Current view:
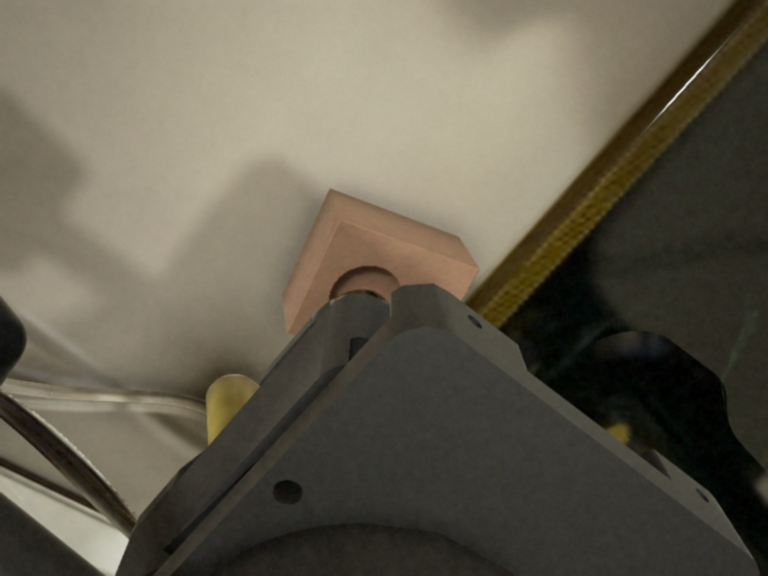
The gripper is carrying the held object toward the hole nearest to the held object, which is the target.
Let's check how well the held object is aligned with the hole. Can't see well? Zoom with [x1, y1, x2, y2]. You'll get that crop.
[280, 220, 440, 380]
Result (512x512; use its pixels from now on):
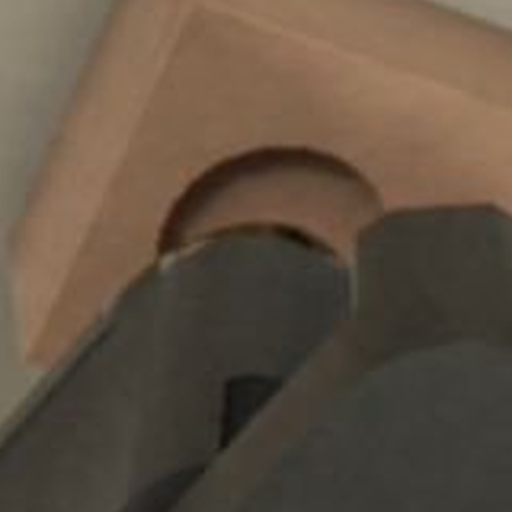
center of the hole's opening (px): (274, 252)
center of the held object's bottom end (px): (243, 312)
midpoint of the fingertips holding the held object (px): (297, 391)
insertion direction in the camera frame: [-0.19, -0.48, 0.86]
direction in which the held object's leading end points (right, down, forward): [-0.28, -0.59, 0.76]

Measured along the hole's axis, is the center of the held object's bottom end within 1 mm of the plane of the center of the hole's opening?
no
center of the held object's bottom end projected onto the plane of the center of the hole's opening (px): (228, 261)

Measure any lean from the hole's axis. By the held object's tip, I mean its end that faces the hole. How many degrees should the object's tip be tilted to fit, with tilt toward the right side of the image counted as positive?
3.7°

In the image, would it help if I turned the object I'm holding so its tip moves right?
Yes

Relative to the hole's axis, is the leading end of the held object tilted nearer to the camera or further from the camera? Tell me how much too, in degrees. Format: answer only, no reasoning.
nearer, 8.9°

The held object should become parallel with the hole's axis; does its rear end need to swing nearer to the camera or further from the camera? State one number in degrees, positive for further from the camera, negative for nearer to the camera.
-8.9
